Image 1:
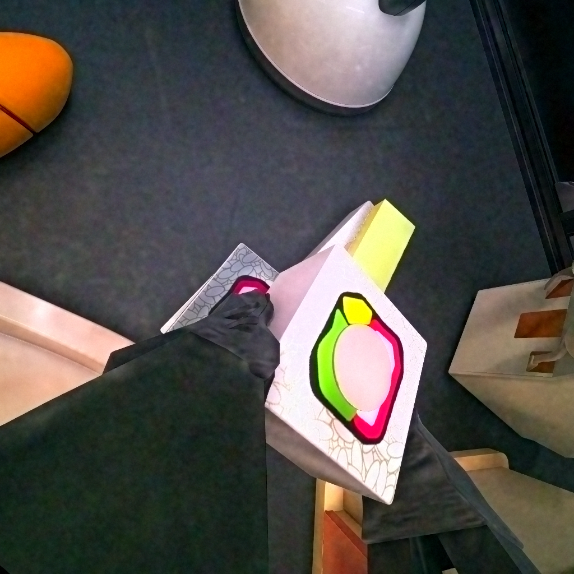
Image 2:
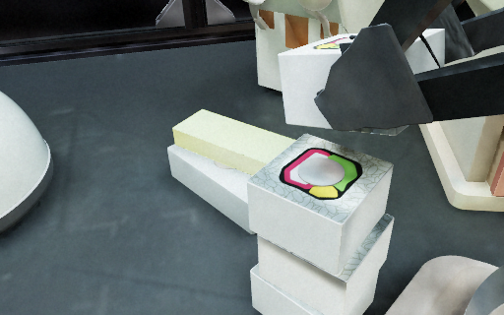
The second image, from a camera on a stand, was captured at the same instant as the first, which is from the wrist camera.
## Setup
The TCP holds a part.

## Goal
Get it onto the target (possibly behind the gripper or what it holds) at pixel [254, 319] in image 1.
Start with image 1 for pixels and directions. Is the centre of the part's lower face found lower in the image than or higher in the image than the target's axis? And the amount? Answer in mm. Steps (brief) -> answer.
Leading end at [294, 367], target at [254, 319]
Gap along the axis ≈ 19.0 mm
Pushed straight on, it lands at [270, 361]
Its miss has a component of 42.3 px down in the image
Scale that way ≈ 3.14 px/mm
Offset = 42.3 / 3.14 = 13.5 mm
Answer: Lower, 13.5 mm

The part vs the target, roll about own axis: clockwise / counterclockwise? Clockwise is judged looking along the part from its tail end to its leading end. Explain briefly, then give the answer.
Across its leading end, its midline runs from [257, 437] to [321, 313]
Matched to the target, that would run from [260, 439] to [319, 312]
So it's rolled about 2° clockwise
Answer: Clockwise

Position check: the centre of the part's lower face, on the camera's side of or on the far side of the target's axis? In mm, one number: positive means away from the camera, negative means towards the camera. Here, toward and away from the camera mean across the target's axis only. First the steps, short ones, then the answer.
Image 1: leading end at [294, 367], target at [254, 319]
Image 2: leading end at [364, 114], target at [321, 170]
Let g be the gap along the axis, d the offset away from image 1's camera, and s the offset downward in image 1
s ≈ 13.5 mm
In image 1 it looks 7.6 mm out along the axis: 0.28 g + 0.93 d - 0.24 s = 7.6
In image 2 it looks 19.5 mm out along the axis: 0.8 g + 0.59 d + 0.06 s = 19.5
Solving: g = 19.0 mm, d = 5.9 mm
Answer: 5.9

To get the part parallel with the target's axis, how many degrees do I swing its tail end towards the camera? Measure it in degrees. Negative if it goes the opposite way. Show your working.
Leading end at [294, 367]
20 mm back along its center line: [350, 362]
If it were straight, that would be at [333, 375]
The difference has a component of 19.0 px away from the camera
At about 4.14 px/mm, that's 19.0 / 4.14 = 4.6 mm
Its tail end leans asin(4.6 / 20) = 13° that way, so its leading end points towards the camera
Answer: 13
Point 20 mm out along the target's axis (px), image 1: [275, 314]
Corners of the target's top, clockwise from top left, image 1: [241, 240], [325, 309], [268, 402], [166, 331]
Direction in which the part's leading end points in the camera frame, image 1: [-0.58, 0.26, 0.77]
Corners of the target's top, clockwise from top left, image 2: [244, 179], [305, 130], [395, 162], [342, 224]
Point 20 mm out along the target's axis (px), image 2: [324, 120]
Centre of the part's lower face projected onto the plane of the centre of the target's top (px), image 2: [358, 161]

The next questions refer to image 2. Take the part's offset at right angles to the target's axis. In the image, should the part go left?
Yes
